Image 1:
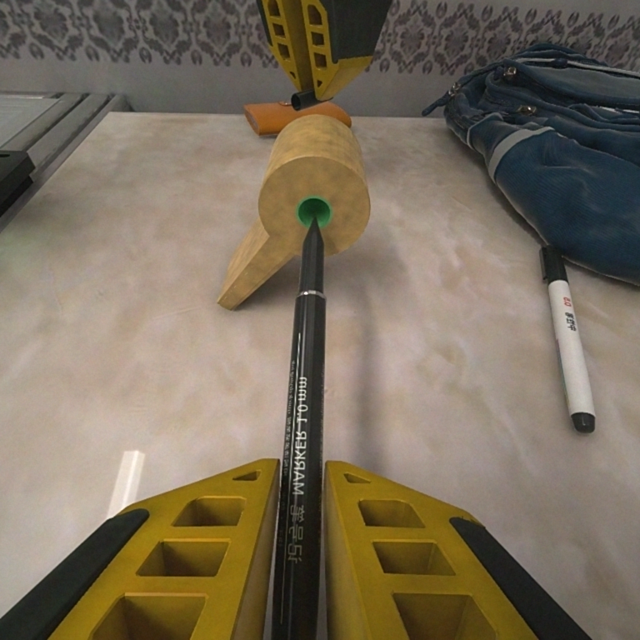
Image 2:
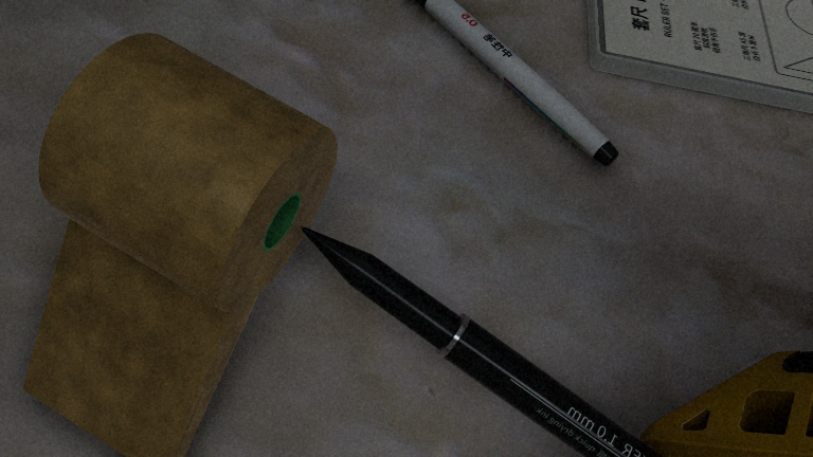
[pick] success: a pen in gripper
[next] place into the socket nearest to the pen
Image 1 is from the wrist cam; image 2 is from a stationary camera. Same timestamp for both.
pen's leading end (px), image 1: [315, 215]
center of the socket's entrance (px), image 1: [314, 213]
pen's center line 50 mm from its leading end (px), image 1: [309, 325]
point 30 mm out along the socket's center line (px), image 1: [311, 258]
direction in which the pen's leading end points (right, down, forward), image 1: [0.03, -0.86, 0.50]
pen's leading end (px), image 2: [301, 227]
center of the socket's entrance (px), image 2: [282, 221]
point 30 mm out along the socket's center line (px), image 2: [399, 289]
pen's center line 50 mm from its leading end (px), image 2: [486, 359]
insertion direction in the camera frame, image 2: [-0.86, -0.49, 0.14]
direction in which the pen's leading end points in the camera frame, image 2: [-0.81, -0.58, -0.04]
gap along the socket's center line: 4.6 mm
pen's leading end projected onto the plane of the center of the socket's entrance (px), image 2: [283, 216]
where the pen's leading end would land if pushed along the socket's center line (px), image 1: [315, 209]
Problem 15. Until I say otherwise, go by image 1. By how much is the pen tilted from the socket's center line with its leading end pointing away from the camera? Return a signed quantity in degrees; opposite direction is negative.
-12
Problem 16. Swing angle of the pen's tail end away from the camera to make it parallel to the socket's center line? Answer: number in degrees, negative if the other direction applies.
-12
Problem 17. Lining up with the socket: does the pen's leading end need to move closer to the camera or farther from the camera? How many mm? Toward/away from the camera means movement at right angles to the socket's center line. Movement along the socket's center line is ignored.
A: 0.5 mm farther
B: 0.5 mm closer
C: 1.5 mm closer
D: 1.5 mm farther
D
